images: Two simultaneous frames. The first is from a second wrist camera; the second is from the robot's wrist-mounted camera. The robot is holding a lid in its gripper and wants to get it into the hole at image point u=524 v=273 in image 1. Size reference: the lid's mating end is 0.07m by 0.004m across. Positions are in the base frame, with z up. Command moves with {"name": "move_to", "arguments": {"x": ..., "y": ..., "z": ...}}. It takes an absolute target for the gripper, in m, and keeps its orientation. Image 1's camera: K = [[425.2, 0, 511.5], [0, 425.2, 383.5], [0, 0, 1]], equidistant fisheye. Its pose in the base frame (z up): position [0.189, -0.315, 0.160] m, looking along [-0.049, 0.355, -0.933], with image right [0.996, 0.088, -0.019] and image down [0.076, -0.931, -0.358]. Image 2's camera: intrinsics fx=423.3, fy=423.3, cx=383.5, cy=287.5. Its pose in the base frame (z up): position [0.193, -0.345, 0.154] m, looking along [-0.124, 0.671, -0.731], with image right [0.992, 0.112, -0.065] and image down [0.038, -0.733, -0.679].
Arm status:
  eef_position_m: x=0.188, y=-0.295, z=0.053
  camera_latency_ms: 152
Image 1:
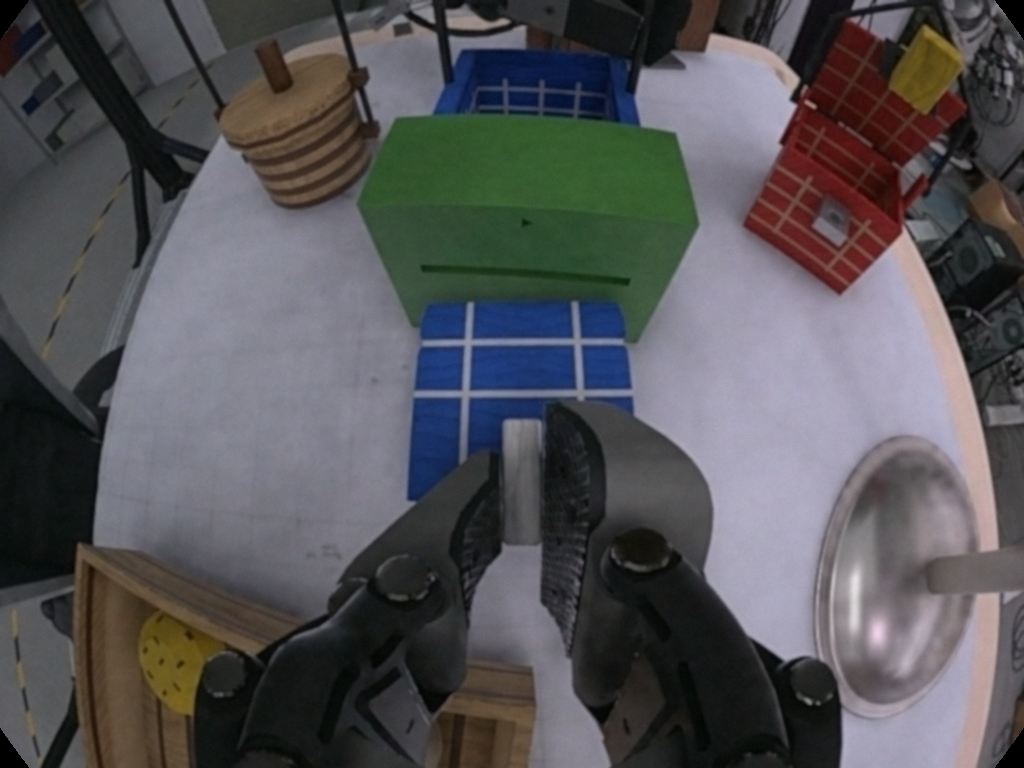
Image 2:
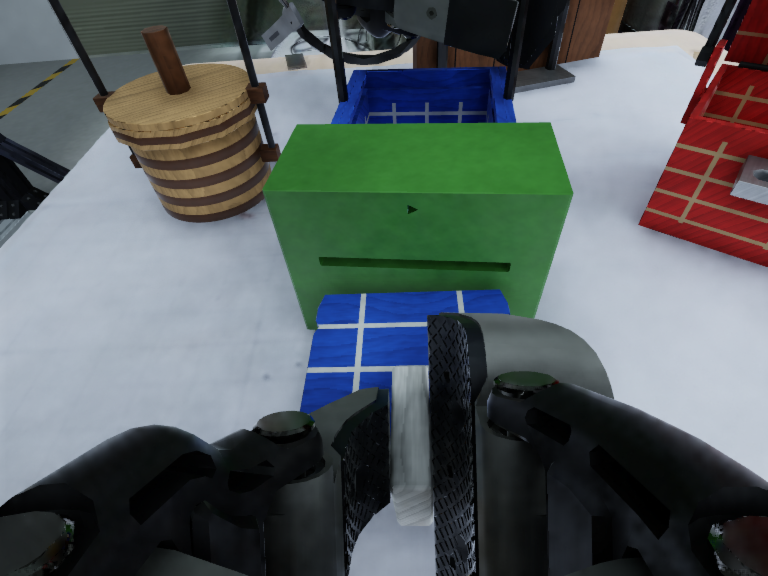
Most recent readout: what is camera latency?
152 ms

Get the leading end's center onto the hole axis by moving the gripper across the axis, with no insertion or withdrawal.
{"name": "move_to", "arguments": {"x": 0.188, "y": -0.295, "z": 0.064}}
